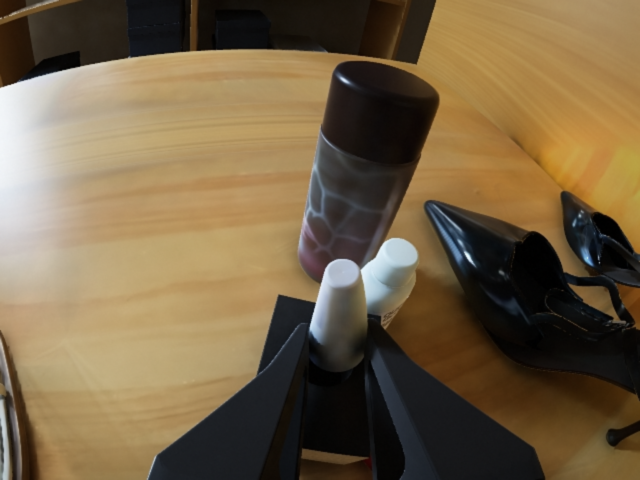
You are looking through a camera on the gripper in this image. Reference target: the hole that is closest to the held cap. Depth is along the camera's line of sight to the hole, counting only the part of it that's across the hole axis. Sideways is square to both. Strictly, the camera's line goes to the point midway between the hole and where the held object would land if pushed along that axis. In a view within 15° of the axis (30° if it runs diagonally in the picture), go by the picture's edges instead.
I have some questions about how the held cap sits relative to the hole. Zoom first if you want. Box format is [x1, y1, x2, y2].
[230, 180, 480, 430]
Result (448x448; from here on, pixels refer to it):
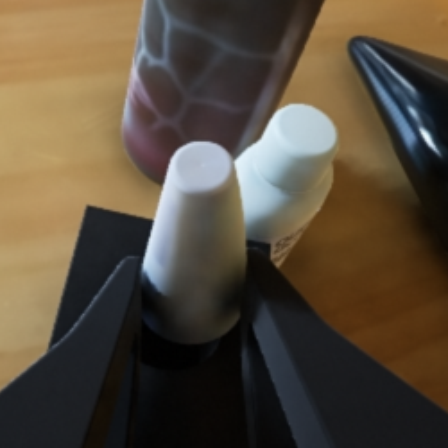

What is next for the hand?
Swing the held cap's tail end 7° to the right and 10° away from the viewer, pivoting on its lower end. Shift the held cap 1.8 mm to the left and 6.0 mm toward the viewer. Then guide it straight in.
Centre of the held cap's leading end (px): (190, 297)
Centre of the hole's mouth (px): (168, 321)
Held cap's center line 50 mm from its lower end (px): (200, 188)
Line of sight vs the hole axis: 24°
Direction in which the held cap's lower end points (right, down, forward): [0.01, 0.60, 0.80]
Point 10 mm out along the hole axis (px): (177, 304)
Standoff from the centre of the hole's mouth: 3.6 mm
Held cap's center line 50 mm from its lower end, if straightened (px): (257, 161)
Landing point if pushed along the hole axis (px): (187, 303)
